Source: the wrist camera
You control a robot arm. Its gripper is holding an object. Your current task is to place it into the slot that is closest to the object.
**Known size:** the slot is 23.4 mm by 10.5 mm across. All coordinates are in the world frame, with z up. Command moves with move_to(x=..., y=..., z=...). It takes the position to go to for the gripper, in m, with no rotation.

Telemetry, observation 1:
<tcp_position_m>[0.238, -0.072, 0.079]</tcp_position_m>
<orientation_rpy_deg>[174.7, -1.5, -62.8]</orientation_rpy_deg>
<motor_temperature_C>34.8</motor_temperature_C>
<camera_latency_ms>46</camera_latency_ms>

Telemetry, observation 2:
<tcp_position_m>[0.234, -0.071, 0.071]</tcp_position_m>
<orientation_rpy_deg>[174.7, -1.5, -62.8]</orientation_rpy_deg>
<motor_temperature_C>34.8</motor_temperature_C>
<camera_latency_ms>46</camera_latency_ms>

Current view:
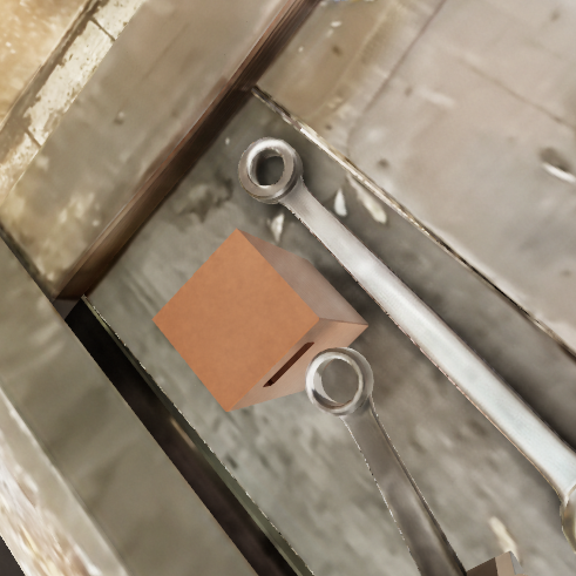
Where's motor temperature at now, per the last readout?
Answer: 34.8 C
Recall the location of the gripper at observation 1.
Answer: [0.238, -0.072, 0.079]
